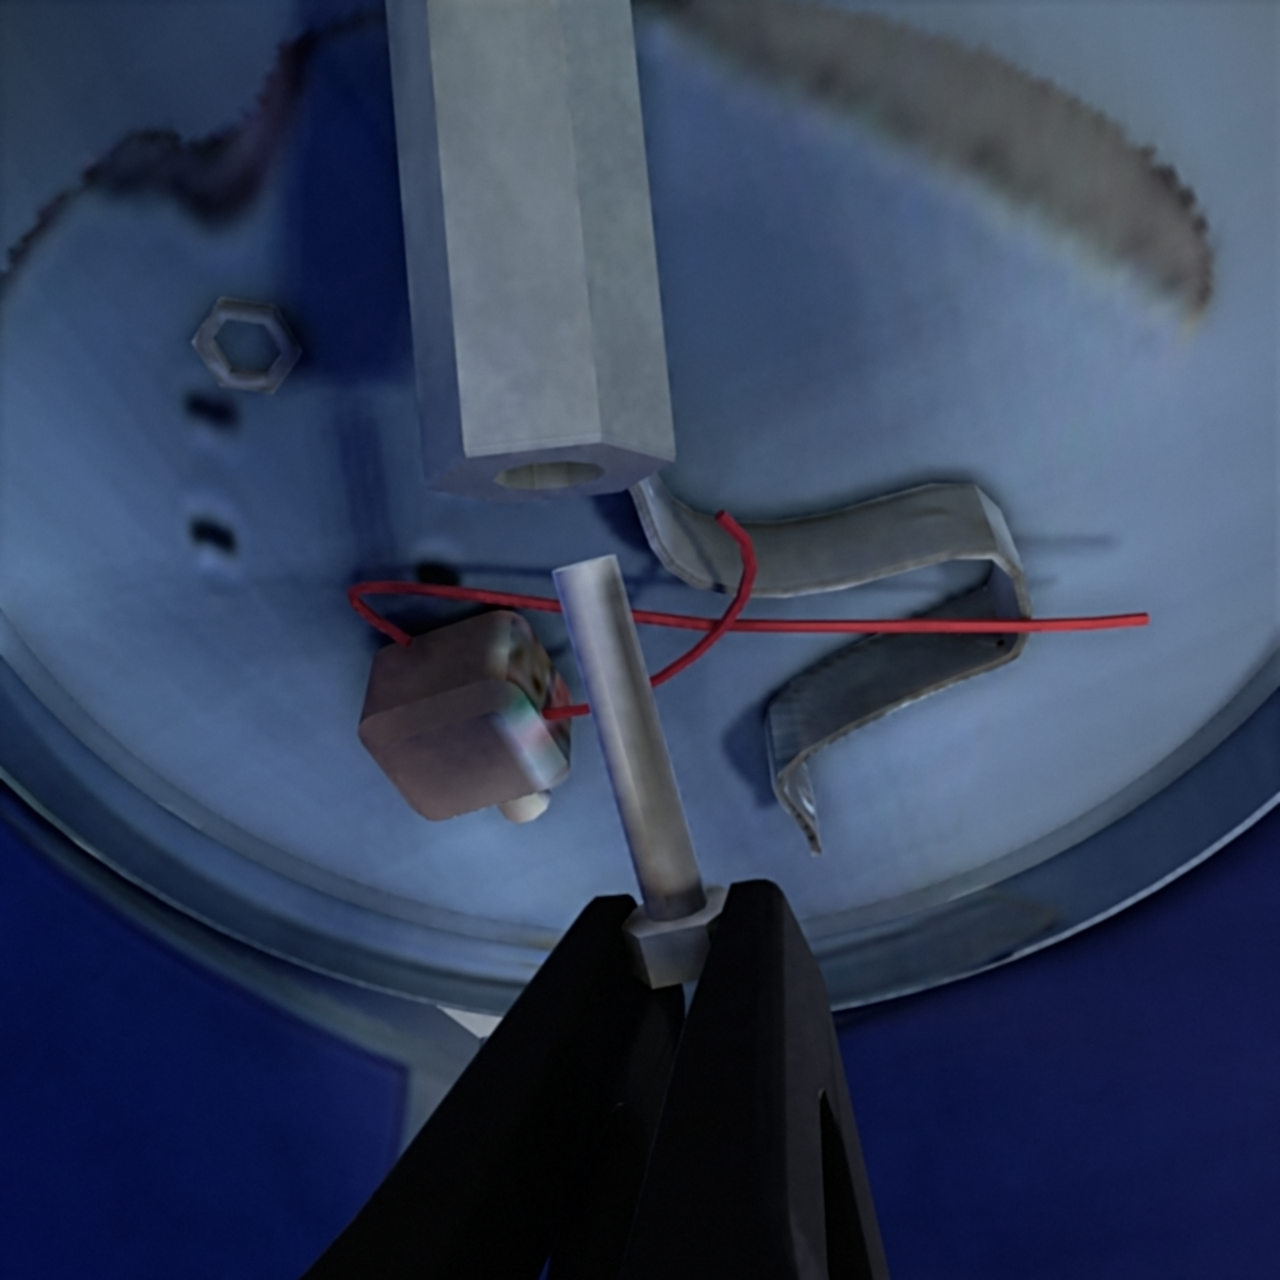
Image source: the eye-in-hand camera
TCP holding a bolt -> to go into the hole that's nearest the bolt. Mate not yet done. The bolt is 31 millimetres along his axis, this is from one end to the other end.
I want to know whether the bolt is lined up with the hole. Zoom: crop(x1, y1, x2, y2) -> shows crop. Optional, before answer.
crop(100, 270, 800, 970)
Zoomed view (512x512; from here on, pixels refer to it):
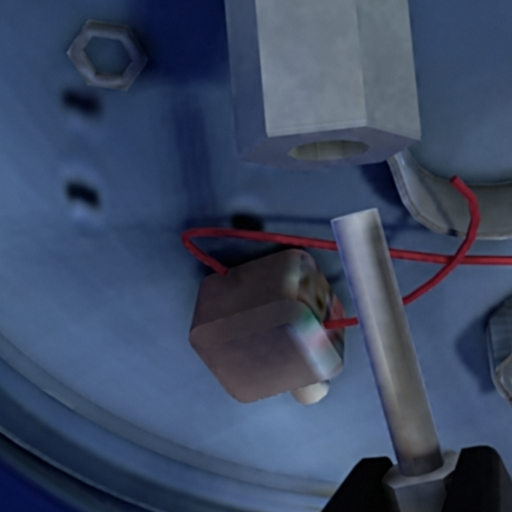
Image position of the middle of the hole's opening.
[329, 150]
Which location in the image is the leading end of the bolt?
[353, 214]
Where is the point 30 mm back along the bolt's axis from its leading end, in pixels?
[430, 494]
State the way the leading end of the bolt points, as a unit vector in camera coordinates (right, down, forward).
[-0.26, -0.96, -0.12]
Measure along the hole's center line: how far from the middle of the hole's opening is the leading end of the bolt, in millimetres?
6.7 mm
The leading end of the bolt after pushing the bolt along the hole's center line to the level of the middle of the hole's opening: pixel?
[347, 149]
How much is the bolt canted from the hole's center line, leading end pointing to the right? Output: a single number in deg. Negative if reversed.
-10
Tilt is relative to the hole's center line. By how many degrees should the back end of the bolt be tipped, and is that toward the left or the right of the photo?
10°, toward the left.
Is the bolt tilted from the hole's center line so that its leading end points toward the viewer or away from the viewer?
toward
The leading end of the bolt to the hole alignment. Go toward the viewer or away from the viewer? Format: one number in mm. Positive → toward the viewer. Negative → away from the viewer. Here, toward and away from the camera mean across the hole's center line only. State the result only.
0.0
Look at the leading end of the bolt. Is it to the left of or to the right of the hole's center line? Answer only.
right
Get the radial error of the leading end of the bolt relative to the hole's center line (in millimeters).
1.9 mm
